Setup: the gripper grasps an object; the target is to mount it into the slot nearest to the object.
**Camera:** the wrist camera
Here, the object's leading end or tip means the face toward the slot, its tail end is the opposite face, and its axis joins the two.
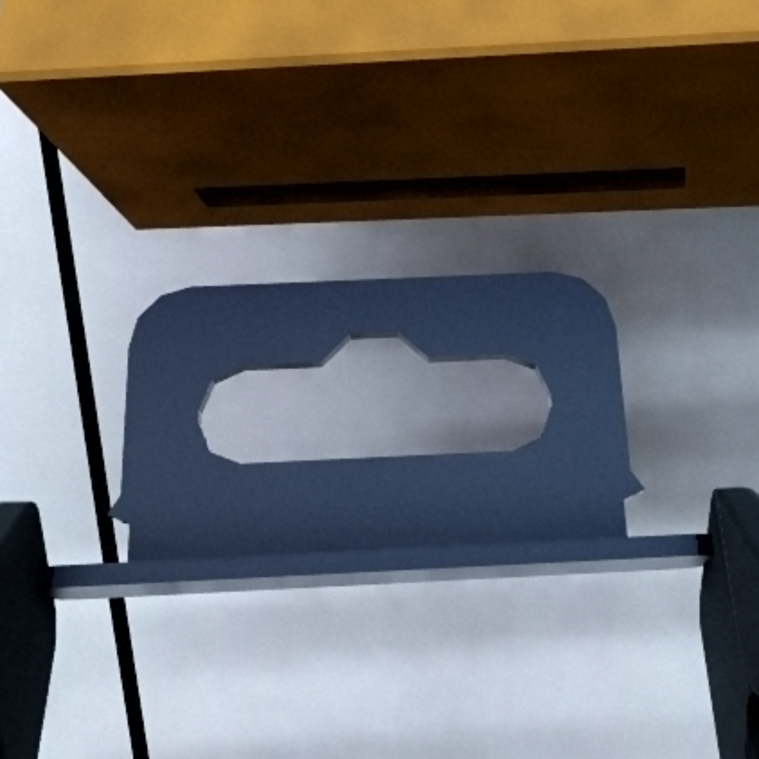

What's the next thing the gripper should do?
Tilt the object's tail end 4° to the left, pivoting on its leading end. Turn it 9° anticlockwise, as seen from its tail end. Move the object 0.54 cm to the right. Then push it straight in.
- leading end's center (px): x=372, y=282
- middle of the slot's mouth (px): x=436, y=188
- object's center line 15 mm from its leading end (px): x=377, y=459
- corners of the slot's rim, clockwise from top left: x=192, y=188, x=684, y=167, x=684, y=188, x=207, y=207
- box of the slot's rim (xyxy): [192, 167, 684, 207]
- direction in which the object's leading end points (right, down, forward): [-0.05, -0.90, 0.43]
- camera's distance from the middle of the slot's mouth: 12.4 cm
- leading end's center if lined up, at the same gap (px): x=434, y=284
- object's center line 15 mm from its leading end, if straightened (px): x=365, y=458
